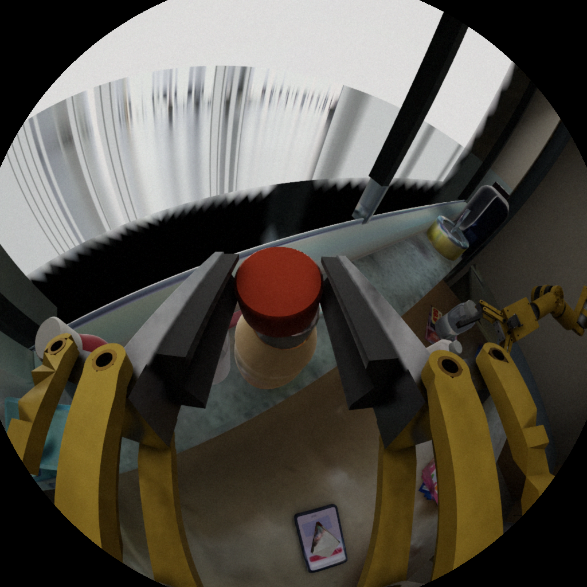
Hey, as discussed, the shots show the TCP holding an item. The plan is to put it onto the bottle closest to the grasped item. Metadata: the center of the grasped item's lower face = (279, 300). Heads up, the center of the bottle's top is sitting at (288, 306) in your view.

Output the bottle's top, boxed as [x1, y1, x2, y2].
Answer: [254, 278, 320, 338]

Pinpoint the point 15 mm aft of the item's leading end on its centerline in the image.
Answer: (278, 284)

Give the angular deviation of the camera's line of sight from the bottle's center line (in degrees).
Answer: 31

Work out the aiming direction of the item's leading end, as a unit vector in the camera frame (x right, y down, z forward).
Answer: [-0.05, 0.52, 0.85]

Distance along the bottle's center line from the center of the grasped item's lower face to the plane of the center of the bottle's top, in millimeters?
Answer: 5 mm

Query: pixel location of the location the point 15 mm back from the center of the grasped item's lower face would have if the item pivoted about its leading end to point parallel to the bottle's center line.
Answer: (284, 284)

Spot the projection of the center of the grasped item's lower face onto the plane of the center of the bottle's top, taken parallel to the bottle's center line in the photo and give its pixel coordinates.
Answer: (277, 305)

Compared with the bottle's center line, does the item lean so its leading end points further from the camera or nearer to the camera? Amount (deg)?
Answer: 4° further

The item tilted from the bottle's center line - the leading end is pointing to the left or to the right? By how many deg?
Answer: 9° right

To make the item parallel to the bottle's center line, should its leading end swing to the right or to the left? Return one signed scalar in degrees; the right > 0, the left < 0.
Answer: -9

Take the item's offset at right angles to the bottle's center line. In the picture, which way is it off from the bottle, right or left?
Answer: left

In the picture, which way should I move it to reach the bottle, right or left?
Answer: right
